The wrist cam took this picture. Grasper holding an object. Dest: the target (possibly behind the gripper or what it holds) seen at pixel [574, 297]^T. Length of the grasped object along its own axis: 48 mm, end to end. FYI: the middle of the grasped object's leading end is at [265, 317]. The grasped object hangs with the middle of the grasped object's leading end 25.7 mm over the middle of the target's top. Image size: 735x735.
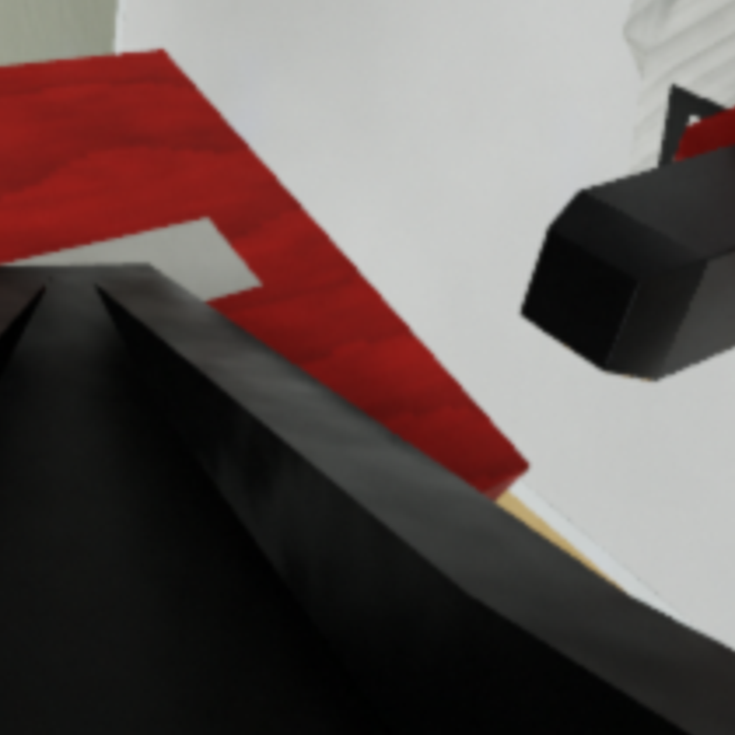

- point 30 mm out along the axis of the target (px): [277, 404]
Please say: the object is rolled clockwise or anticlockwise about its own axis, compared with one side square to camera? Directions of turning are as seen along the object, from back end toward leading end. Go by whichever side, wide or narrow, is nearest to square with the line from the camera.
anticlockwise
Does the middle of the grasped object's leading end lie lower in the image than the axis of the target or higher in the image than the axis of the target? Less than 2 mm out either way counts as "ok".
higher
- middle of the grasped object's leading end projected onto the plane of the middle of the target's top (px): [508, 241]
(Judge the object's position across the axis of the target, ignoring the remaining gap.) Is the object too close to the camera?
No.
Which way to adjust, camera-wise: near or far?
Near.
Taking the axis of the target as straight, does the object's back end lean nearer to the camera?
yes
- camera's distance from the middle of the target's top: 9.5 cm
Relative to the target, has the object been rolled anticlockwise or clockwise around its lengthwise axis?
clockwise
